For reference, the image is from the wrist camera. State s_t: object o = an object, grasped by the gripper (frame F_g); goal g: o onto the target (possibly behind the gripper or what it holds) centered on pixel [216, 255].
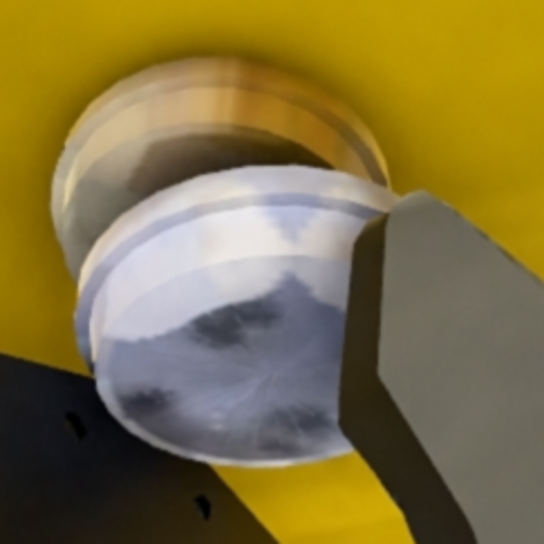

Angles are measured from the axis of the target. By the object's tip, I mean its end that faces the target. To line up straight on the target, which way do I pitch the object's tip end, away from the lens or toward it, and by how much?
Away from the lens, 5°

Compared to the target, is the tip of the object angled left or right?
Left.

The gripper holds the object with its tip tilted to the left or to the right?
The tip is tilted to the left.

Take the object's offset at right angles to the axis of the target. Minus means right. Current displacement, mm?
-3.8 mm

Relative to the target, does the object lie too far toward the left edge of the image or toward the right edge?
It lies too far toward the right edge.

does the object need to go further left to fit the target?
yes
